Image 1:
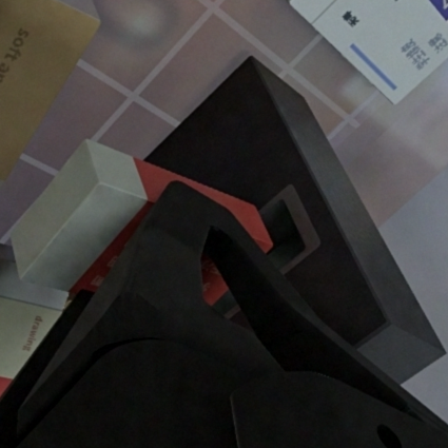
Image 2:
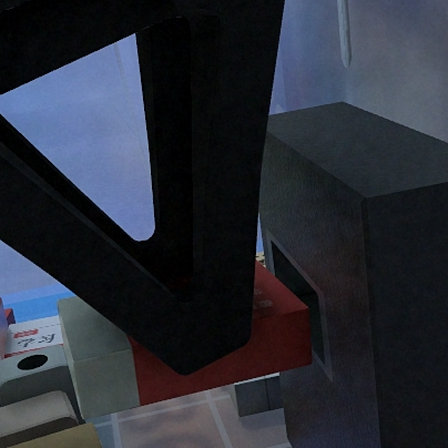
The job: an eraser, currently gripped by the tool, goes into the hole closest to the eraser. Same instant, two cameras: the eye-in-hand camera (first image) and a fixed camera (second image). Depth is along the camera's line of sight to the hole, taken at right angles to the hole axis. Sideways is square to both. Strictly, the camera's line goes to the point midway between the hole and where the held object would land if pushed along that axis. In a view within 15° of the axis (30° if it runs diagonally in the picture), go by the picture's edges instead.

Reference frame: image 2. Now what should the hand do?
Tilt the eraser's rear end 7° away from the camera, pivoting on its leading end. Shift the eraser 1 mm up in the image and 2 mm away from the camera. Then guide it straight in.

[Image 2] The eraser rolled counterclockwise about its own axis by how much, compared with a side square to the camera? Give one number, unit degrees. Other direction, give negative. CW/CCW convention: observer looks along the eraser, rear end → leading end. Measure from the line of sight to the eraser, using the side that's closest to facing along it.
-28

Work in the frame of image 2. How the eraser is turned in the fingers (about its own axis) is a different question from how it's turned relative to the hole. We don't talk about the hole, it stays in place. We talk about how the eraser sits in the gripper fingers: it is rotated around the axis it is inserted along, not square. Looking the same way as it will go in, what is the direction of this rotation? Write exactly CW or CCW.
CW

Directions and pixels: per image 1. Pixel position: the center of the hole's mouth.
[243, 264]

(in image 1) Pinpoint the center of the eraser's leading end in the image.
[225, 264]

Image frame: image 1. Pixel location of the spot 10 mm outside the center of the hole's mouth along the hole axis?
[213, 249]

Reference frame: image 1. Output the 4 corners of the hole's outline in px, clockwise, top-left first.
[187, 279], [282, 197], [306, 248], [205, 330]

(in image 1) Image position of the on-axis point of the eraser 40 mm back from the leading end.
[69, 216]

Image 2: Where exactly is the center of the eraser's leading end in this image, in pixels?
[282, 306]

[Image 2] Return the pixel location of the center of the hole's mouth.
[295, 297]

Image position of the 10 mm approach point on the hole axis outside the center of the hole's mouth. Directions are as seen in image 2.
[248, 307]

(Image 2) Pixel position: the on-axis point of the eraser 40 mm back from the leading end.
[88, 350]

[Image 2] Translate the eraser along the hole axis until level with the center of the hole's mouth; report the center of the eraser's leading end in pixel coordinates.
[299, 303]

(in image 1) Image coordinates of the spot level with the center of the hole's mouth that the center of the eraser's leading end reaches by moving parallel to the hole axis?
[235, 270]
